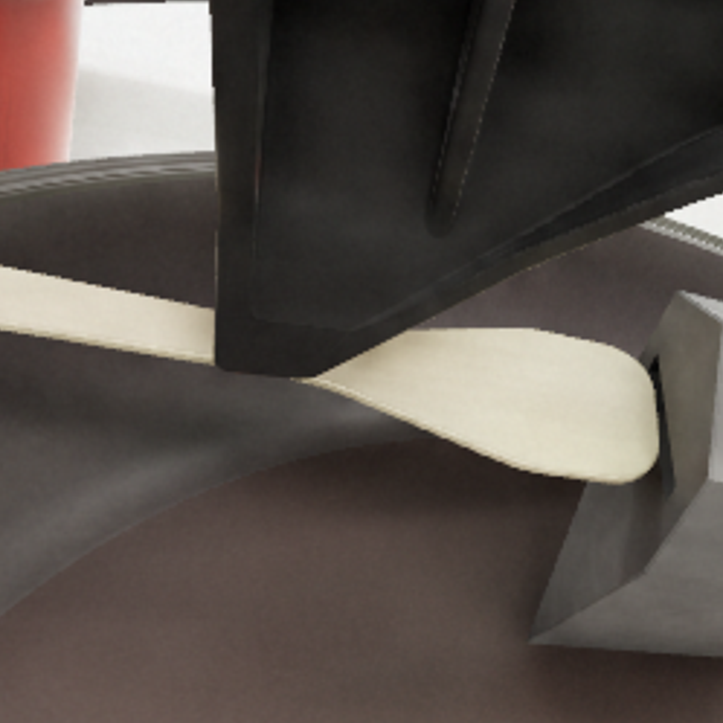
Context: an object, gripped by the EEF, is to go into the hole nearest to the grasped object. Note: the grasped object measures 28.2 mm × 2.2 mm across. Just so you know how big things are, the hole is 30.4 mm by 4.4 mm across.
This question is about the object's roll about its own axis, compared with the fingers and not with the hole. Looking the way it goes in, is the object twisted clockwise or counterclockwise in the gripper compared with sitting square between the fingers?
It's twisted clockwise in the gripper.
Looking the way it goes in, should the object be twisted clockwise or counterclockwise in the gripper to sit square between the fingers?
It should be twisted counterclockwise in the gripper.
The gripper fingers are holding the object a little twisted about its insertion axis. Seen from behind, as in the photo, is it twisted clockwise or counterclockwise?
Clockwise
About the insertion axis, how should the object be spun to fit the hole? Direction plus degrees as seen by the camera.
CCW 4°
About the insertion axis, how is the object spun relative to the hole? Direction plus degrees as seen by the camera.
CW 4°
